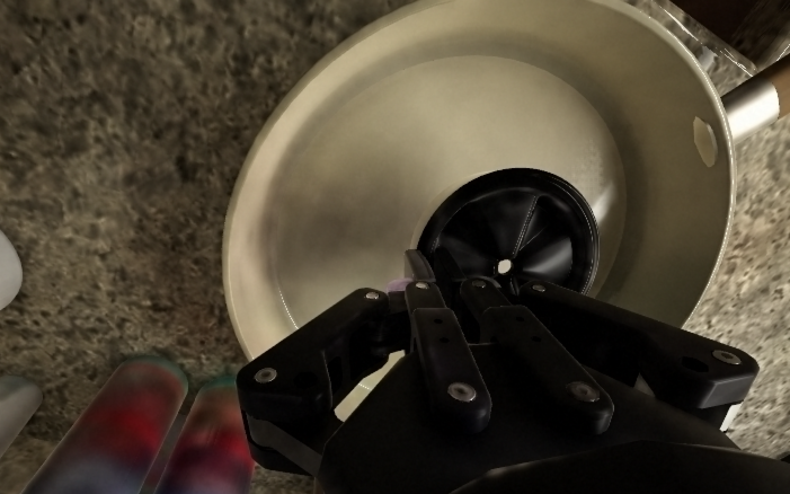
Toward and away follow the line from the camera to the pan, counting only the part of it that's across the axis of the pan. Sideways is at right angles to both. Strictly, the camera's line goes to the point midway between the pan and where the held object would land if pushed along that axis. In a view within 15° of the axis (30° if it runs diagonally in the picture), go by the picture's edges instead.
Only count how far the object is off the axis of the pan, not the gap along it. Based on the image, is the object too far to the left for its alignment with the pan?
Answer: No

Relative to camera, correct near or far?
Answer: Far

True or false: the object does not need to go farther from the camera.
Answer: False

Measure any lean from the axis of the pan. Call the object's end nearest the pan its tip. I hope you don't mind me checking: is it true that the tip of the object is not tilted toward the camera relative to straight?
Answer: Yes

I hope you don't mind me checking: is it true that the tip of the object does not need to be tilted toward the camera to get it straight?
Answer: No

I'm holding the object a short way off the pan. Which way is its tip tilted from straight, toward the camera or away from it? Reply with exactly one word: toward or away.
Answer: away
